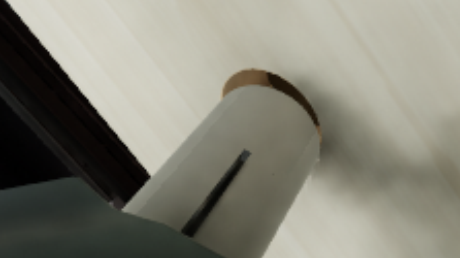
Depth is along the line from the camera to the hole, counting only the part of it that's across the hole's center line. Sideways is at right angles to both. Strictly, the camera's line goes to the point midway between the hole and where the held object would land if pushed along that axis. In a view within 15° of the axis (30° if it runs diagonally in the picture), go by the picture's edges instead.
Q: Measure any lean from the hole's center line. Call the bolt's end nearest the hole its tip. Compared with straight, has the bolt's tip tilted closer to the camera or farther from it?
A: Farther from the camera.
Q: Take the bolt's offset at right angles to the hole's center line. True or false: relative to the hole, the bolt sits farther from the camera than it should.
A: False
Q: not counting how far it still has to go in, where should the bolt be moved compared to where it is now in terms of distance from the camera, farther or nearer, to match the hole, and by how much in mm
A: farther, 5 mm
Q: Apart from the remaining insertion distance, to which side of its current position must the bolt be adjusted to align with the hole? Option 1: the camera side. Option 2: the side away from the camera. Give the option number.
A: 2
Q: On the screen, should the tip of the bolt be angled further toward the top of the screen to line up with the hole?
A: No
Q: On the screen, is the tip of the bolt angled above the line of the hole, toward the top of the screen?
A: Yes
